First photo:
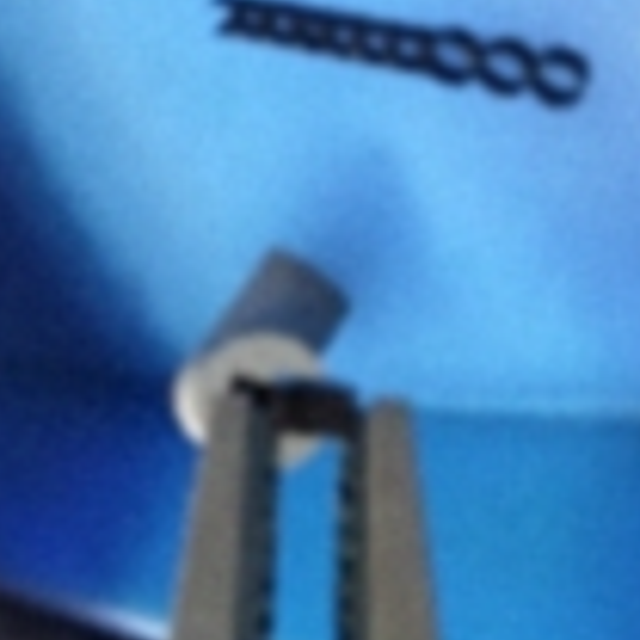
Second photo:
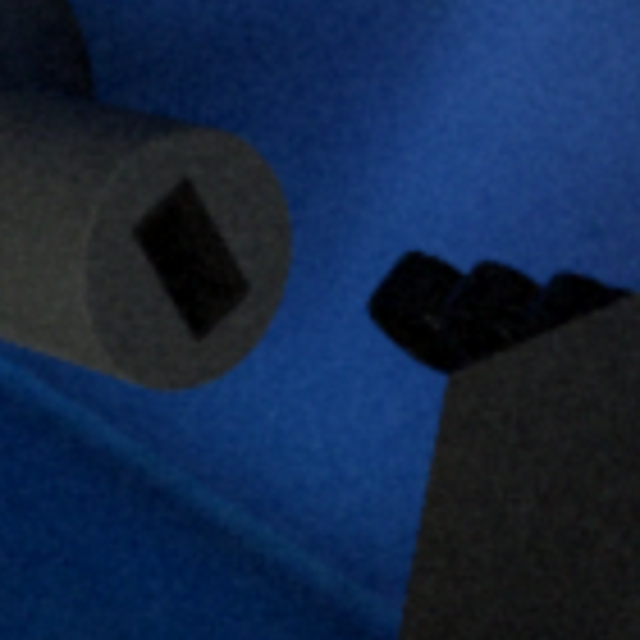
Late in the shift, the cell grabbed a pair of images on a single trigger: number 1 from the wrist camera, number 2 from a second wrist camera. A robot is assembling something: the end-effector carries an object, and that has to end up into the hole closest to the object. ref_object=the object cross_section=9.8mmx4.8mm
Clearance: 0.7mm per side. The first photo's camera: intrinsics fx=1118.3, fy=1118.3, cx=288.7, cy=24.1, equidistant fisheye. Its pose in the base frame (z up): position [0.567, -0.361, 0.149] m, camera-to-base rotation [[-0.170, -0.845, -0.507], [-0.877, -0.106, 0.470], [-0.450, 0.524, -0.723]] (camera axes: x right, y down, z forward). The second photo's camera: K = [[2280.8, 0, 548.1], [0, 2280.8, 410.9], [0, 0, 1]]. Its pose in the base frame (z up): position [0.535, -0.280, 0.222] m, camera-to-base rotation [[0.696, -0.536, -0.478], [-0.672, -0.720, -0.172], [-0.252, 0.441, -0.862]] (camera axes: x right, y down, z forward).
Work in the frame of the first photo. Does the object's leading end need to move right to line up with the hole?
No

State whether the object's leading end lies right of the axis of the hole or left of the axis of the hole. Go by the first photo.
Right

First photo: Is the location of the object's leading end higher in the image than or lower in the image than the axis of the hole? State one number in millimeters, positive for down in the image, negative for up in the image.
-2.3

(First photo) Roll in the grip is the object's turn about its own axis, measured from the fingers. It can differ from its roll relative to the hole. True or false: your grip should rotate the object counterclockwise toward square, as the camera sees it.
True

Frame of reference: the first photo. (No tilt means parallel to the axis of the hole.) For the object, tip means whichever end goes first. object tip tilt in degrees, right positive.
10

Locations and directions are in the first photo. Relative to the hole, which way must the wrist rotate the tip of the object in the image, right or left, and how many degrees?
Left, 10 degrees

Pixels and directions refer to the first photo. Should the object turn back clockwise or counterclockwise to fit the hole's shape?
clockwise

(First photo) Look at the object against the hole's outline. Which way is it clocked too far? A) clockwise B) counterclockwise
B
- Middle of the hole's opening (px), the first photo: [264, 402]
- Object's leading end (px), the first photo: [310, 391]
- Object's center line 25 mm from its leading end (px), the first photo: [310, 397]
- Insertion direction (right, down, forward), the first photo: [-0.16, 0.30, 0.94]
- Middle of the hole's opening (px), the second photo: [192, 260]
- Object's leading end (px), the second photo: [397, 308]
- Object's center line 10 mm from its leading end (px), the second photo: [475, 321]
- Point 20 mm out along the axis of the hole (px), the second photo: [356, 306]
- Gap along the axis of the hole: 20.2 mm
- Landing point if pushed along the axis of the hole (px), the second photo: [232, 262]
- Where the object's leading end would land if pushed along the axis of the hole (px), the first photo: [288, 388]
